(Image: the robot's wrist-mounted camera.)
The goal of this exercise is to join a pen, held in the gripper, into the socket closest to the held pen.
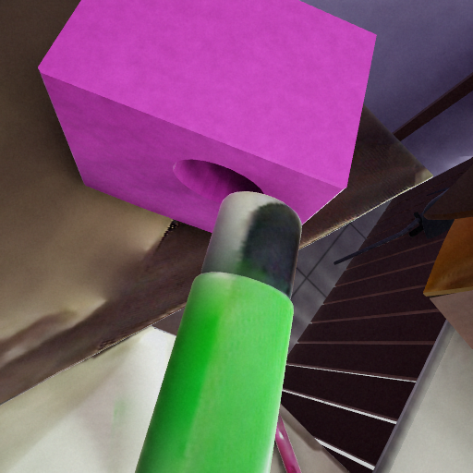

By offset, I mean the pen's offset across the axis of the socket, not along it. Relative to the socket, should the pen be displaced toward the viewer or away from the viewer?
Away from the viewer
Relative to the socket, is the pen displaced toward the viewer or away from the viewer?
Toward the viewer
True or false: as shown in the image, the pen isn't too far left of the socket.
True
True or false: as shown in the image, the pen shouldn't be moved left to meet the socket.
False
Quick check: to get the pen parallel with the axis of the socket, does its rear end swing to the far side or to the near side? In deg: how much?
Far side, 9 deg
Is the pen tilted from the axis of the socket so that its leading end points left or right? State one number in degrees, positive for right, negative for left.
-2
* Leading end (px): (263, 209)
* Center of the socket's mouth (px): (219, 186)
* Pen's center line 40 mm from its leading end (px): (220, 400)
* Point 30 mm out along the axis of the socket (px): (180, 299)
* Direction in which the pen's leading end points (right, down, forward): [0.22, -0.84, 0.49]
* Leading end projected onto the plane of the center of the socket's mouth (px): (270, 184)
